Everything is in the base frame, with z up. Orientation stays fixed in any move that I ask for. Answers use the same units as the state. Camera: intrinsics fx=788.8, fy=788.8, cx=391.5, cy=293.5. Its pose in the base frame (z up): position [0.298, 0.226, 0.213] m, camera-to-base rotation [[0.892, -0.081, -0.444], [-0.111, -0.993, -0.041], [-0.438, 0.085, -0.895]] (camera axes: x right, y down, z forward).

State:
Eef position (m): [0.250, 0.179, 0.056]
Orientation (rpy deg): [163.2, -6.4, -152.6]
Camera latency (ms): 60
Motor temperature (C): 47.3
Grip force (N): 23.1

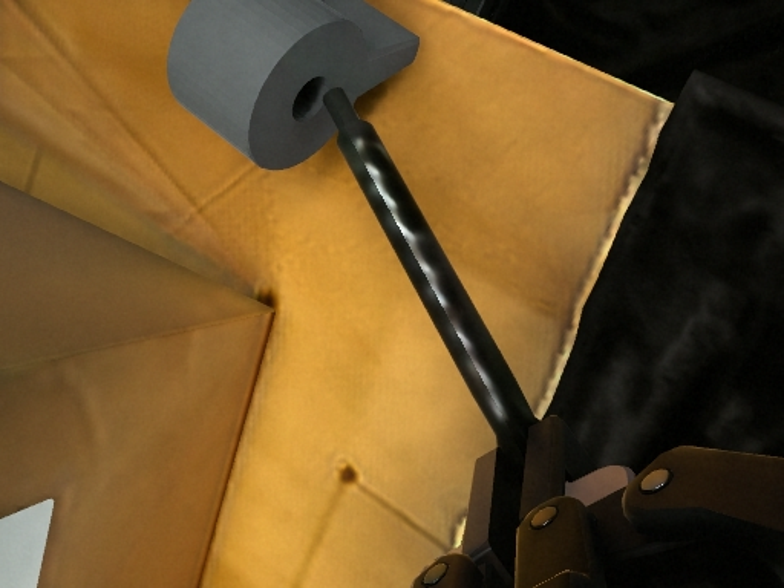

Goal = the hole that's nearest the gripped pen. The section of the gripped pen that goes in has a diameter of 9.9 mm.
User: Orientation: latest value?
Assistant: [163.2, -6.4, -152.6]
